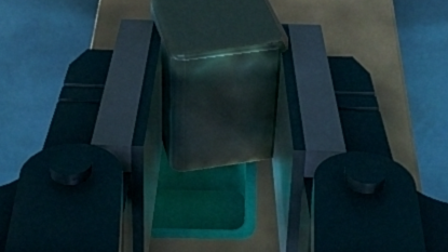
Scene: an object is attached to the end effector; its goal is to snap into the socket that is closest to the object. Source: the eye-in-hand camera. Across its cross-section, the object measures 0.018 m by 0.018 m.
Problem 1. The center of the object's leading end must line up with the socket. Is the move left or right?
Left
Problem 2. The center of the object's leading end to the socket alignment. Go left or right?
Left
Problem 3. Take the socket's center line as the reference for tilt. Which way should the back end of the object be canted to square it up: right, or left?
It should be canted left.
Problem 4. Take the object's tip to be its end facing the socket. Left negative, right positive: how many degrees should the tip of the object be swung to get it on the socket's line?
1.8°
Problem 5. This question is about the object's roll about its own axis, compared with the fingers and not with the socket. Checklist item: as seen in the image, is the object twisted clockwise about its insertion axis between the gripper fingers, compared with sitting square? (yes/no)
No
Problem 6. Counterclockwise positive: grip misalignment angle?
+14.5°
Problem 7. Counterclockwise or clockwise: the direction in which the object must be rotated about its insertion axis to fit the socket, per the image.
clockwise
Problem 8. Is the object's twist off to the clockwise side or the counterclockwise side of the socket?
counterclockwise
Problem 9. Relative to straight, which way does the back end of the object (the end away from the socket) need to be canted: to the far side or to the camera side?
Camera side
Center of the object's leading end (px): (214, 131)
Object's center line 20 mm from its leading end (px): (217, 30)
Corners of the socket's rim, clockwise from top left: (139, 139), (246, 142), (244, 230), (128, 227)
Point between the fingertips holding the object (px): (218, 96)
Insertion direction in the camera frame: [0.00, 0.76, 0.65]
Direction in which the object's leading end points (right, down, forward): [-0.03, 0.84, 0.54]
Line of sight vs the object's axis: 49.5°
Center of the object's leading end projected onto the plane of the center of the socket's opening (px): (214, 182)
